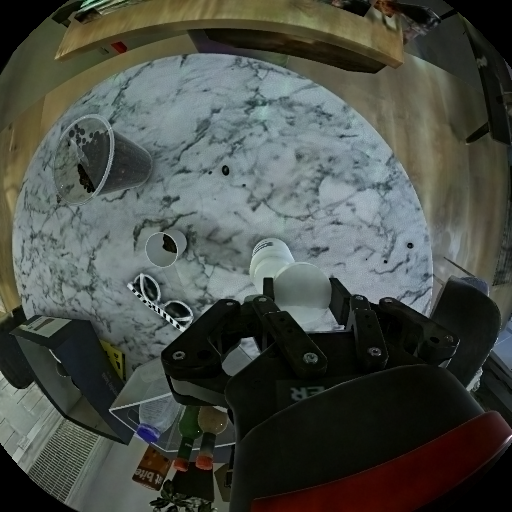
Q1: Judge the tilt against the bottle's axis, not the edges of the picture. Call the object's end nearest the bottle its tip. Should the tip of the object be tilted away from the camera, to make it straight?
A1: No

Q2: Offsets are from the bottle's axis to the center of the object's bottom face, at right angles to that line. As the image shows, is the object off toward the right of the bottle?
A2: Yes

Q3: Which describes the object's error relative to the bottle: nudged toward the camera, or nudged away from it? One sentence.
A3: It's nudged toward the camera.
